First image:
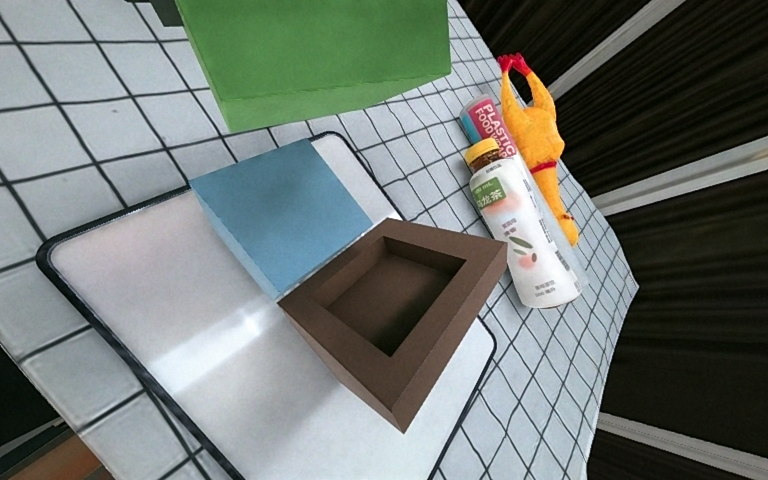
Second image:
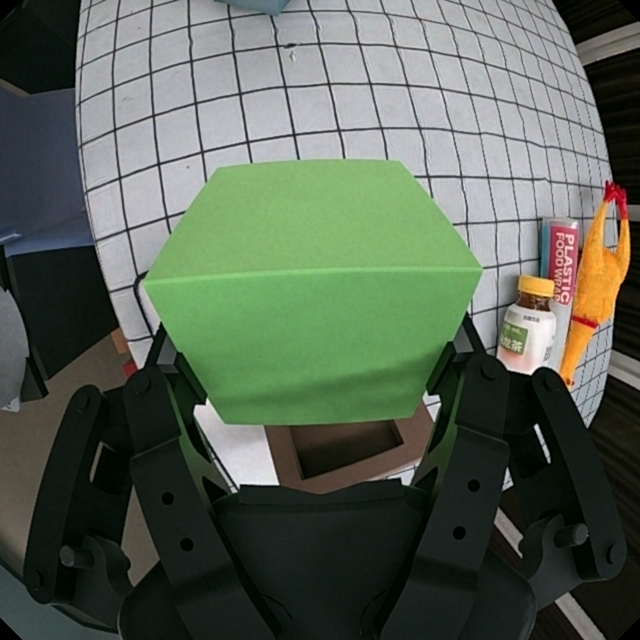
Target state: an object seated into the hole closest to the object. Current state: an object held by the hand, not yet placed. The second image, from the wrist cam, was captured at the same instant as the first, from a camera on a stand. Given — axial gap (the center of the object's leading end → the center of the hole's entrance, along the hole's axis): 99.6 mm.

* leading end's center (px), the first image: (324, 109)
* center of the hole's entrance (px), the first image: (385, 278)
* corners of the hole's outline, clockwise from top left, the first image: (308, 296), (382, 235), (467, 259), (390, 357)
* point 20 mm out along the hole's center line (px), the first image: (376, 254)
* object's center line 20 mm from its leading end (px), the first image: (307, 48)
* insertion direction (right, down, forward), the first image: [0.25, 0.81, 0.53]
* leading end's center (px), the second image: (315, 349)
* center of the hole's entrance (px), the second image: (336, 416)
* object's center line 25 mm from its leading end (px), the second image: (313, 308)
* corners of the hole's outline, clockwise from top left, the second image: (275, 389), (365, 358), (404, 443), (301, 480)
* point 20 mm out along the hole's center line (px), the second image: (334, 406)
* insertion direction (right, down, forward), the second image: [0.12, 0.61, 0.79]
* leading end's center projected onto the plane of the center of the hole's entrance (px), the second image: (333, 421)
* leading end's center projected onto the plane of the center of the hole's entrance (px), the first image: (385, 283)
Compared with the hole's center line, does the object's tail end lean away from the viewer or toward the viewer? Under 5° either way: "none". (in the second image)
none
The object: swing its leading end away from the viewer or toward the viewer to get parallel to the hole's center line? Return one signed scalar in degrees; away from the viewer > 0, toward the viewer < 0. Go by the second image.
+4
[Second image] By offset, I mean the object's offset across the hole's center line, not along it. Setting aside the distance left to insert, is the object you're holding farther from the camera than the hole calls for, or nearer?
Nearer
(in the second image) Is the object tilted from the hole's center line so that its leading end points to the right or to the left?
left
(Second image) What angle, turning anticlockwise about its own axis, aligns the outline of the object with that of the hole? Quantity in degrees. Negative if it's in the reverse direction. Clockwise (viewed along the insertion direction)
+15
